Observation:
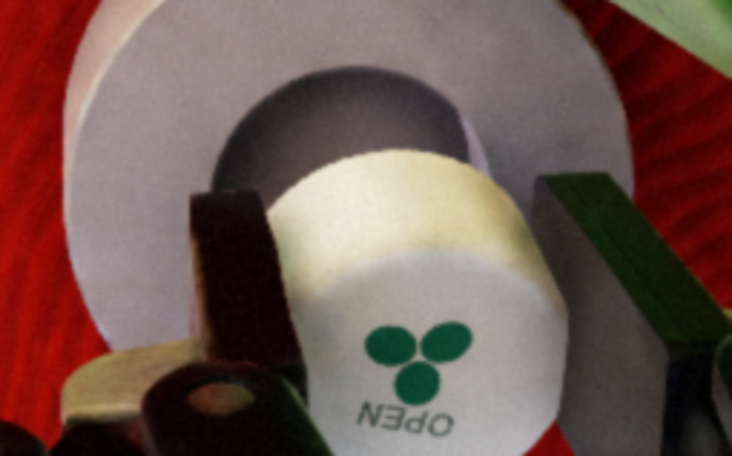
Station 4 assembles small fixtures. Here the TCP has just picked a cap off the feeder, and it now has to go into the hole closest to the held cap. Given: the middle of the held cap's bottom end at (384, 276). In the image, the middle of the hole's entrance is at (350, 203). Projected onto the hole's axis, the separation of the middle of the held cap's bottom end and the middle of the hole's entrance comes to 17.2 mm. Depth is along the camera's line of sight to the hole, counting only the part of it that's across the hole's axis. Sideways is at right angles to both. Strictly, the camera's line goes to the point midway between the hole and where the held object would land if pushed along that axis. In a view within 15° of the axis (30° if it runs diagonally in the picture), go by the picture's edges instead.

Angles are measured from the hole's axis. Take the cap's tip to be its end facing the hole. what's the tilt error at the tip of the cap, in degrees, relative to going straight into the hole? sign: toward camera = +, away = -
+10°
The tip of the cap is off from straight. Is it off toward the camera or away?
toward
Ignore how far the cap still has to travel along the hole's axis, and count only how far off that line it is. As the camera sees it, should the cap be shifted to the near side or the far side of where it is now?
the near side
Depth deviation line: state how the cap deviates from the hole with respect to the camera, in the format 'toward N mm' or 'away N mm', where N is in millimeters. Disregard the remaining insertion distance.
away 2 mm
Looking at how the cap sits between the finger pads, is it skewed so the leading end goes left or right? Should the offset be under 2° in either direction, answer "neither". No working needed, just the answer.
neither
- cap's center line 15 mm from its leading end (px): (413, 361)
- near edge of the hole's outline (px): (290, 81)
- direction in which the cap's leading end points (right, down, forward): [-0.04, -0.44, 0.90]
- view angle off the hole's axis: 21°
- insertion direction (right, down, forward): [-0.02, -0.26, 0.97]
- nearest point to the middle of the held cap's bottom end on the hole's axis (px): (377, 257)
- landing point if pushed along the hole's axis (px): (357, 220)
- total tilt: 11°
